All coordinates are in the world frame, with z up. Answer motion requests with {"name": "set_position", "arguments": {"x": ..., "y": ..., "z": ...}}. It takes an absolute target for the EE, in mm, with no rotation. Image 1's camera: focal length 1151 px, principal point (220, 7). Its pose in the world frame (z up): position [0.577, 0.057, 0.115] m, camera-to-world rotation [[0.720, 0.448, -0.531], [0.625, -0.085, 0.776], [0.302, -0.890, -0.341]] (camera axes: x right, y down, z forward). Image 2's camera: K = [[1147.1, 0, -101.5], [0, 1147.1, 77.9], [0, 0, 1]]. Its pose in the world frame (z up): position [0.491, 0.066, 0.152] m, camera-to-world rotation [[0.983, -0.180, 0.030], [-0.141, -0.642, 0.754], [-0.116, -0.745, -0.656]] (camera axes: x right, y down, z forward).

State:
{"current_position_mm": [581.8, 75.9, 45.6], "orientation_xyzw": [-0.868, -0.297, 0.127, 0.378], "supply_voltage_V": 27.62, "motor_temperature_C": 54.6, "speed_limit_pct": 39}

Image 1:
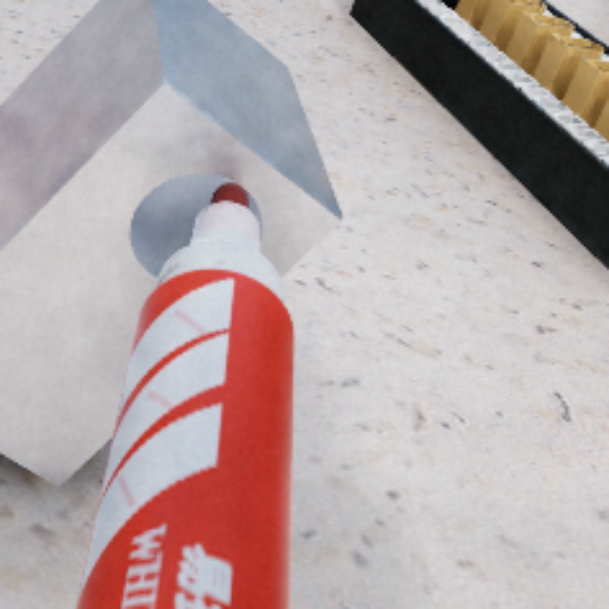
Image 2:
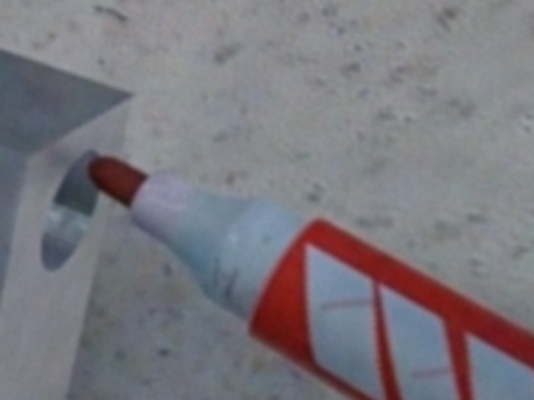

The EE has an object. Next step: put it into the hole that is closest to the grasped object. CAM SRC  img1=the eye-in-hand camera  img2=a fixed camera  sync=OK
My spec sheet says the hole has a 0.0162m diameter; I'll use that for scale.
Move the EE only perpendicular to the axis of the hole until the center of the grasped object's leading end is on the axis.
{"name": "set_position", "arguments": {"x": 580.5, "y": 74.5, "z": 38.1}}
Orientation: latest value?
[-0.868, -0.297, 0.127, 0.378]
